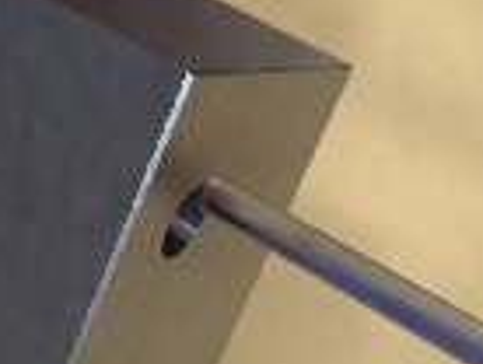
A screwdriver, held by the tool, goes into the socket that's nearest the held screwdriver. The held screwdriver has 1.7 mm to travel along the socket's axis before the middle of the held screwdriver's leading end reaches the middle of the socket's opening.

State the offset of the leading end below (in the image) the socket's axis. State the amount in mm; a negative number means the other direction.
-3.7
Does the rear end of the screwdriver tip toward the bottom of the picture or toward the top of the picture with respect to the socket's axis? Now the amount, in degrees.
Down, 1°
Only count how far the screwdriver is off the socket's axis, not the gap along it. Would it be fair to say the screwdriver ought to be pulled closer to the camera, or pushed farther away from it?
pushed
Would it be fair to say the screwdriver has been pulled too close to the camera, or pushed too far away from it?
pulled
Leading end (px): x=210, y=192
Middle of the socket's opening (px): x=186, y=221
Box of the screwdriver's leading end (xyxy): [198, 174, 222, 209]
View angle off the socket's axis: 71°
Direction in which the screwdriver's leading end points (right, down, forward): [-0.83, -0.47, 0.29]
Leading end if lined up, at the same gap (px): x=200, y=229
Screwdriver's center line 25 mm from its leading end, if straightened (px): x=433, y=316
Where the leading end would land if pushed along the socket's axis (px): x=196, y=184
